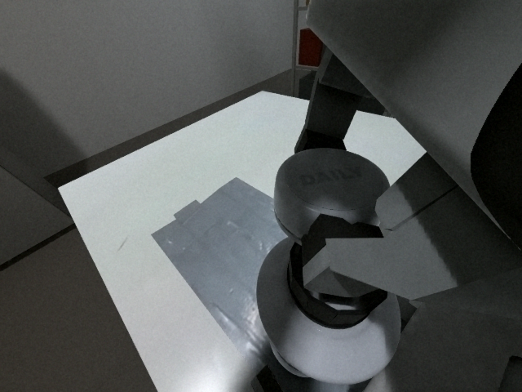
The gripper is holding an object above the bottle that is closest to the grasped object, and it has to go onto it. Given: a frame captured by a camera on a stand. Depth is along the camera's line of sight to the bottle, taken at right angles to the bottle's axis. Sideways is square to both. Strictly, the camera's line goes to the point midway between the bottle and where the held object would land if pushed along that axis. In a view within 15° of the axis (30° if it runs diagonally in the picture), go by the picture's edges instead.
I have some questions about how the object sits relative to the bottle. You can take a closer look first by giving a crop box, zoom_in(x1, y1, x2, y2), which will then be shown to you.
zoom_in(230, 120, 460, 350)
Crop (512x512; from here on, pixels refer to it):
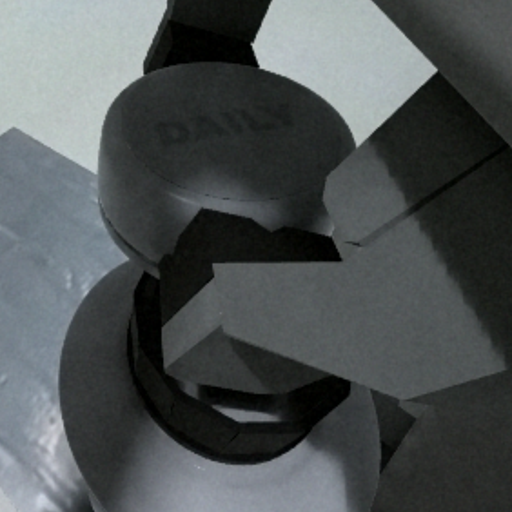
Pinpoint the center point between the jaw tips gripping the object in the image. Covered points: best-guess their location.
(184, 195)
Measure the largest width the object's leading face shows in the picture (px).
229
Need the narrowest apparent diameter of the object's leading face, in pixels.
163
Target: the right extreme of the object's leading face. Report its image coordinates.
(322, 237)
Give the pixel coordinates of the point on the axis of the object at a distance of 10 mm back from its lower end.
(214, 160)
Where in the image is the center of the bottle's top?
(238, 314)
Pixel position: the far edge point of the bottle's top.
(261, 235)
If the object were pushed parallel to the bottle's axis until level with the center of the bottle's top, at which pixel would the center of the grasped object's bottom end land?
(199, 216)
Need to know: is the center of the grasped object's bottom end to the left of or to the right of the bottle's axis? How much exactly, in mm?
11.5 mm left
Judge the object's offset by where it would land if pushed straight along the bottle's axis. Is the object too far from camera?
Yes
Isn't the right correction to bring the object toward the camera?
Yes
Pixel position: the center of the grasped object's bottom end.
(204, 198)
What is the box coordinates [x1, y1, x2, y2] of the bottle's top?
[135, 230, 355, 432]
